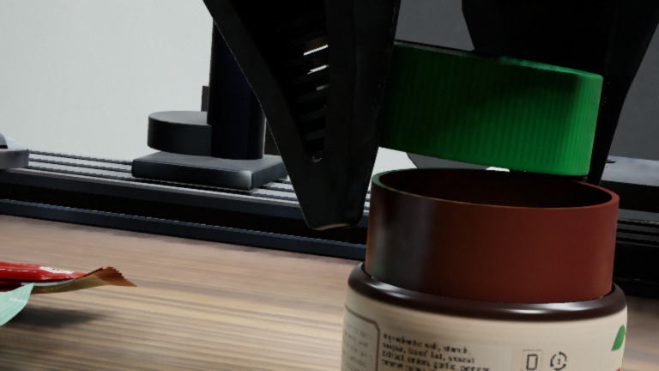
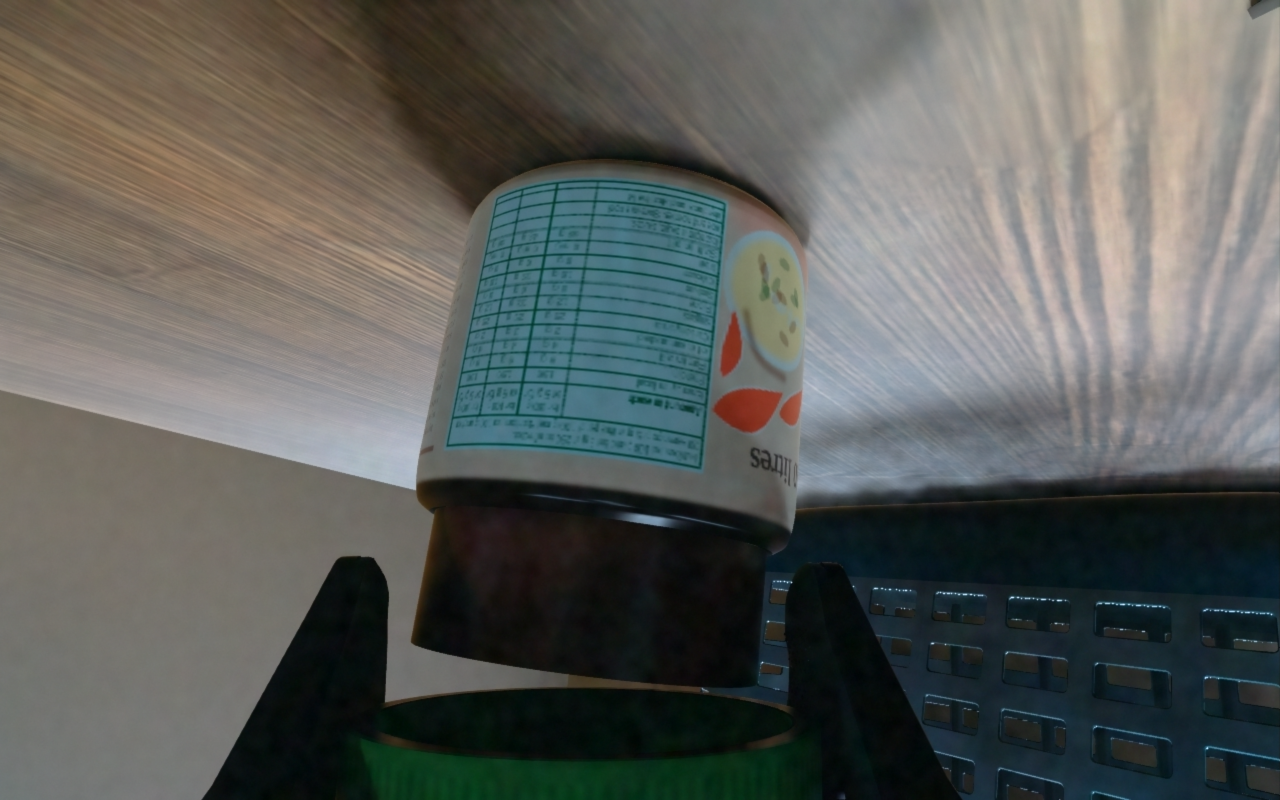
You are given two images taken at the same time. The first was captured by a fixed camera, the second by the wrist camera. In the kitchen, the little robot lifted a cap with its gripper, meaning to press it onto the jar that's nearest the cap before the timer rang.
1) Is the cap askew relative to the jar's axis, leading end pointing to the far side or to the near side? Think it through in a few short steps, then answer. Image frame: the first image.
If it were straight, the cap would be seen about 82° from end-on
It's seen about 86° from end-on
Its tail end leans 86 - 82 = 4° to the far side, so its leading end points to the near side
So: Near side
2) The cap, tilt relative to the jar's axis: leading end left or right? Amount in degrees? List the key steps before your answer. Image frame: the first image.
Leading end at [451, 150]
20 mm back along its center line: [464, 69]
If it were straight, that would be at [457, 69]
The difference has a component of 7.4 px right
At about 4.11 px/mm, that's 7.4 / 4.11 = 1.8 mm
Its tail end leans asin(1.8 / 20) = 5° that way, so its leading end points left
So: Left, 5 degrees
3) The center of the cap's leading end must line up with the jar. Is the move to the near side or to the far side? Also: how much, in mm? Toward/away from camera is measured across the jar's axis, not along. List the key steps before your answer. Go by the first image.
The first image: leading end at [451, 150], jar at [494, 187]
The second image: leading end at [585, 712], jar at [584, 660]
Let g be the gap along the axis, d the offset away from the first image's camera, and s the offset to the right in the first image
s ≈ -11.2 mm
In the first image it looks 8.1 mm out along the axis: 0.99 g + 0.15 d = 8.1
In the second image it looks 1.1 mm across the axis (right is positive): 0.64 d + 0.77 s = 1.1
Solving: g = 5.9 mm, d = 15.2 mm
So: Near side, 15.2 mm
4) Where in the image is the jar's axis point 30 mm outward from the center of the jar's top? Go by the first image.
[505, 61]
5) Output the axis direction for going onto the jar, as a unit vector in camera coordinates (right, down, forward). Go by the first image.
[-0.07, 0.99, 0.15]
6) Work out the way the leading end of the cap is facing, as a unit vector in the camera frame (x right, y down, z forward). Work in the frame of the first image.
[-0.16, 0.98, 0.10]
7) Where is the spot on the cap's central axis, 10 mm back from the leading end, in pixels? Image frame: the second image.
[583, 786]
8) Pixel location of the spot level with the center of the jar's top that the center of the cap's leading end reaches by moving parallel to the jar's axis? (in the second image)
[591, 670]
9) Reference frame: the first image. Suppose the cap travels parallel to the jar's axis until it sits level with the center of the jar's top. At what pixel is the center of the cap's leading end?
[449, 174]
